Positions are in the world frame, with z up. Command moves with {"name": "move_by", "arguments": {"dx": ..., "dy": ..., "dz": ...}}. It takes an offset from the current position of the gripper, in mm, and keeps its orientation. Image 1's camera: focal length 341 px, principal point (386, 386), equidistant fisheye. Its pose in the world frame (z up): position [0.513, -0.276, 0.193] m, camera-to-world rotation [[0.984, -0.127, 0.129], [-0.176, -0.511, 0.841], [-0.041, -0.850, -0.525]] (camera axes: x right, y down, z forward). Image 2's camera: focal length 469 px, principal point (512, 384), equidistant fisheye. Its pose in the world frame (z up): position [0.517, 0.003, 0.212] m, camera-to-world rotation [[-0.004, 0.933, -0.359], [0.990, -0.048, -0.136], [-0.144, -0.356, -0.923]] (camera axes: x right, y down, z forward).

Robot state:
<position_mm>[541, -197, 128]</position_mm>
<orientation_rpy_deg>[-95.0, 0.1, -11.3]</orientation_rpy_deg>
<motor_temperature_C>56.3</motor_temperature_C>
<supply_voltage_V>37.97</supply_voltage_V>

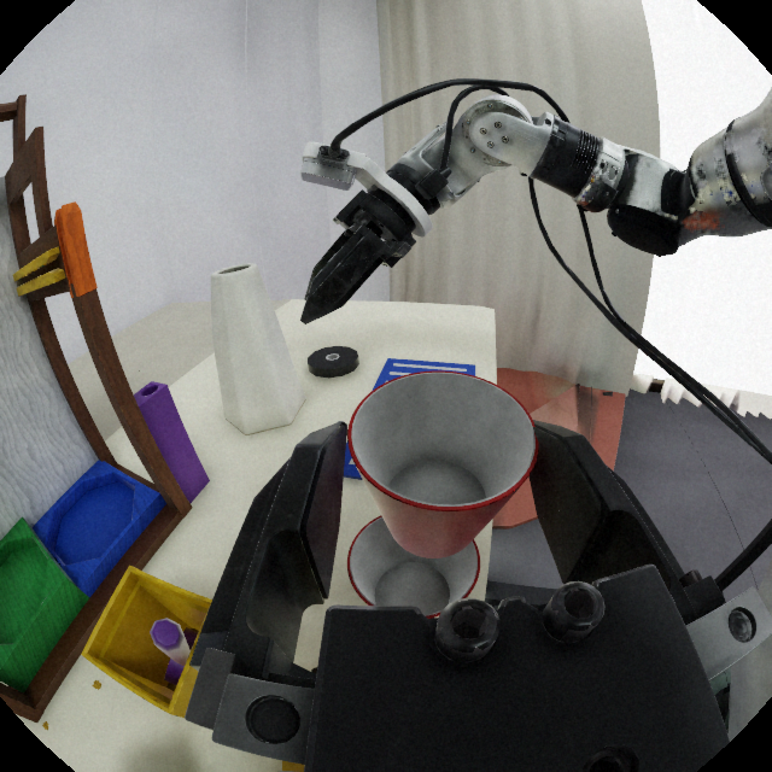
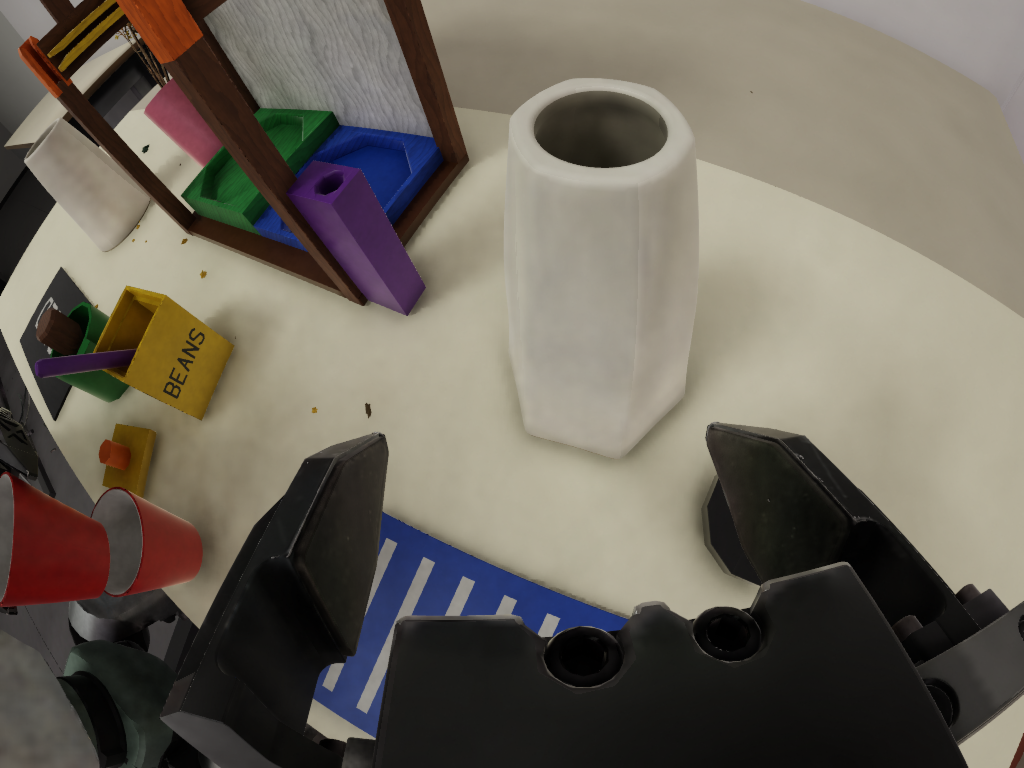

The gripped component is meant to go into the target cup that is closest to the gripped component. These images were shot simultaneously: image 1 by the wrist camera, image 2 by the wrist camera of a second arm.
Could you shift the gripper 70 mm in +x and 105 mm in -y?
{"name": "move_by", "arguments": {"dx": 70, "dy": -105, "dz": 0}}
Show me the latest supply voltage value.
37.97 V
